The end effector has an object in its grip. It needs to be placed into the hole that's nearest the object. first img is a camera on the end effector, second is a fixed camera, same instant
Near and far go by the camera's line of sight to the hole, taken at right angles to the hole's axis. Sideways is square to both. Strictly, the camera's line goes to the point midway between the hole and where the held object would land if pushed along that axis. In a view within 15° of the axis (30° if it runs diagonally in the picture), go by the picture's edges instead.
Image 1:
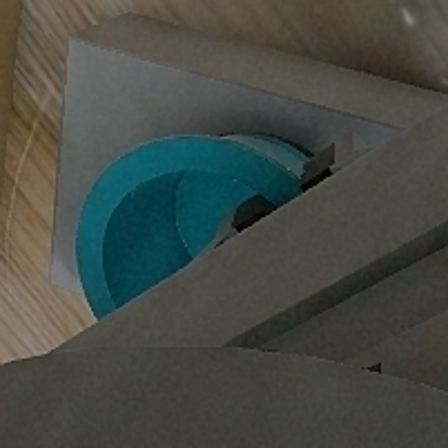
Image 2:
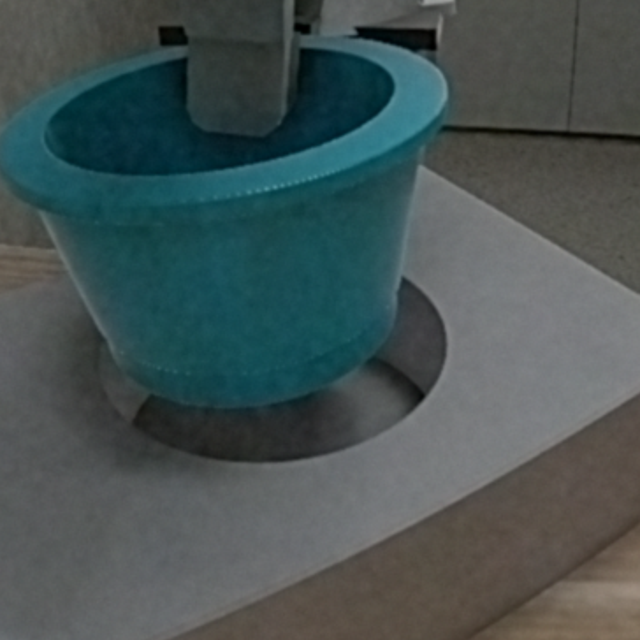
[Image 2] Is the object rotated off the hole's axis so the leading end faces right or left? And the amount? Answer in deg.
Right, 3 deg
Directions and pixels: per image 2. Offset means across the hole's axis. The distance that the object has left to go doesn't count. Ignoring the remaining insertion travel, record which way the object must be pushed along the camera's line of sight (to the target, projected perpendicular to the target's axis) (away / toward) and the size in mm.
Toward, 4.2 mm
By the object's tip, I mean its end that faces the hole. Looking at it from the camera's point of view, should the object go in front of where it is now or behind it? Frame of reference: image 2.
front
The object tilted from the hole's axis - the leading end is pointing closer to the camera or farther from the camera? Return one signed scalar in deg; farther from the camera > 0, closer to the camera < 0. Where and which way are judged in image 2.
-1
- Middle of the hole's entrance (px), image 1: [255, 228]
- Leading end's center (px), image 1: [252, 217]
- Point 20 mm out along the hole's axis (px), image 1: [237, 258]
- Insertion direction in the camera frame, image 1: [0.31, -0.38, 0.87]
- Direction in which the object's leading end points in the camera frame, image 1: [0.34, -0.33, 0.88]
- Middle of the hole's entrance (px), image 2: [271, 337]
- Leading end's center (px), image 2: [251, 312]
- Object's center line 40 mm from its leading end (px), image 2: [219, 112]
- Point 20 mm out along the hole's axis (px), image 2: [263, 245]
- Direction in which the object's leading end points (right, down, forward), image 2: [0.09, 0.90, 0.43]
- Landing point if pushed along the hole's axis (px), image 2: [252, 326]
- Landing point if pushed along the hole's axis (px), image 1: [254, 213]
